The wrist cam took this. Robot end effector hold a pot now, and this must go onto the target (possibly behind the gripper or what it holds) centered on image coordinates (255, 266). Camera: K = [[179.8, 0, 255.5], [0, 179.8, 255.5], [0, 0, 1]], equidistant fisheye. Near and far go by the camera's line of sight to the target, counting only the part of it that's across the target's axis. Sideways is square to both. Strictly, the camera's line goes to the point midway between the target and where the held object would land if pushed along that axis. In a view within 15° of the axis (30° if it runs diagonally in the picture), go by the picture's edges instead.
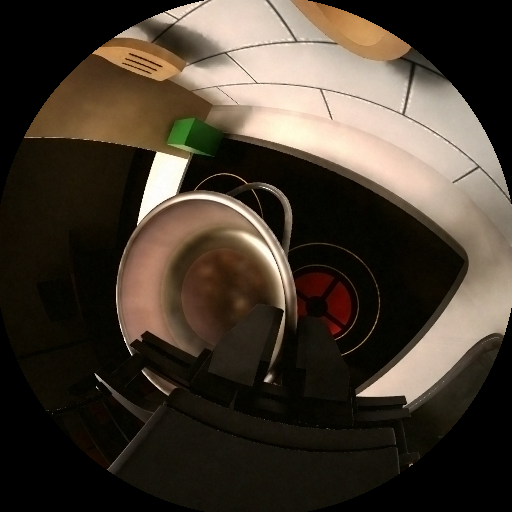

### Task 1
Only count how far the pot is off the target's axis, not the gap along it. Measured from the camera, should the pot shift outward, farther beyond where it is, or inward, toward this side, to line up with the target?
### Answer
Inward

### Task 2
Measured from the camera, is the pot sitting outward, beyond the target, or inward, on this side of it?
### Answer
Outward

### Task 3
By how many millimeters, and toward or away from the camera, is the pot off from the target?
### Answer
22.6 mm away from the camera.

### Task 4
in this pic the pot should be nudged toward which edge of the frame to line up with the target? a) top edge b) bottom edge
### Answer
a

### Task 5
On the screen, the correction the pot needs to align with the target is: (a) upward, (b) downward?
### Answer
(a) upward

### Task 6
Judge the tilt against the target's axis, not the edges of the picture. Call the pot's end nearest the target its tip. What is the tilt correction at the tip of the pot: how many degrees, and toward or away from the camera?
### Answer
19° toward the camera

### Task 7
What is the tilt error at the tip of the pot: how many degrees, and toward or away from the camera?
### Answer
19° away from the camera

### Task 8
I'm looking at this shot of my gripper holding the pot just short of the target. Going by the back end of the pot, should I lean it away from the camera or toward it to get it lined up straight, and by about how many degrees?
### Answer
Away from the camera, 19°

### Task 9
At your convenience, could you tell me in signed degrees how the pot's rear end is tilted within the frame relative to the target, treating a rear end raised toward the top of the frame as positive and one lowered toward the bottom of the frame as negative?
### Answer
+8°
